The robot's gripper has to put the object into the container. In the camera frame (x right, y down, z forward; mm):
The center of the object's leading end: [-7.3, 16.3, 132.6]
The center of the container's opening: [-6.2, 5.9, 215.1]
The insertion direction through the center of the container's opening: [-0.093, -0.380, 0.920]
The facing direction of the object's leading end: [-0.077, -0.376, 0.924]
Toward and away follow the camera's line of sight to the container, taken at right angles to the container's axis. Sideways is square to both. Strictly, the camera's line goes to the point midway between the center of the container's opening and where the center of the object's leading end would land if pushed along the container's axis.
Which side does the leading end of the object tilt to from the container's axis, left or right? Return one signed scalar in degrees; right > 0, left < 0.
1
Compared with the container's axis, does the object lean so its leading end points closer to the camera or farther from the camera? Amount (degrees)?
0°
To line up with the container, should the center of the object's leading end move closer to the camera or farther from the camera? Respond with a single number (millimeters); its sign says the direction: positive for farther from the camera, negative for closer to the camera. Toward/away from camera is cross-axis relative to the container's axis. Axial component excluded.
22.7
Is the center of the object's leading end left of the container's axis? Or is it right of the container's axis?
left
